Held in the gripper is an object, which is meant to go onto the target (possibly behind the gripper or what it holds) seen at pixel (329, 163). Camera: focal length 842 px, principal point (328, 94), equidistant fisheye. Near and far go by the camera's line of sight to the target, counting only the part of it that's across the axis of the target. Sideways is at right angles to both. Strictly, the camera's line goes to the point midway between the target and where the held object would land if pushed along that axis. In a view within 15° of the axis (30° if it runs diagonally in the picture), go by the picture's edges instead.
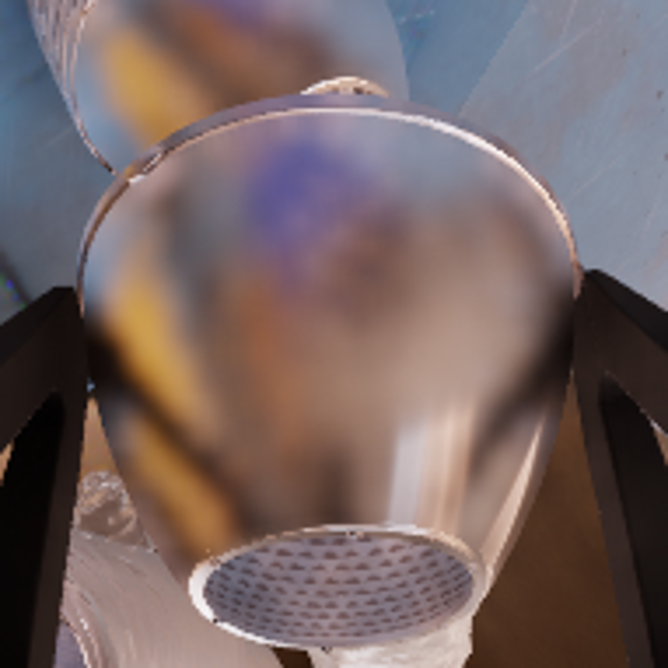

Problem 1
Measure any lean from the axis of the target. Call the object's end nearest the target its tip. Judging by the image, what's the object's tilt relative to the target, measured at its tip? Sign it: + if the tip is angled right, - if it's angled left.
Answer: 23°

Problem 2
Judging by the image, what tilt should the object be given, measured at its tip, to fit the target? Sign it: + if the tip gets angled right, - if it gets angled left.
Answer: -23°

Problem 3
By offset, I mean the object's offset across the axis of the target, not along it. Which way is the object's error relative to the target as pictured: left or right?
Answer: Left
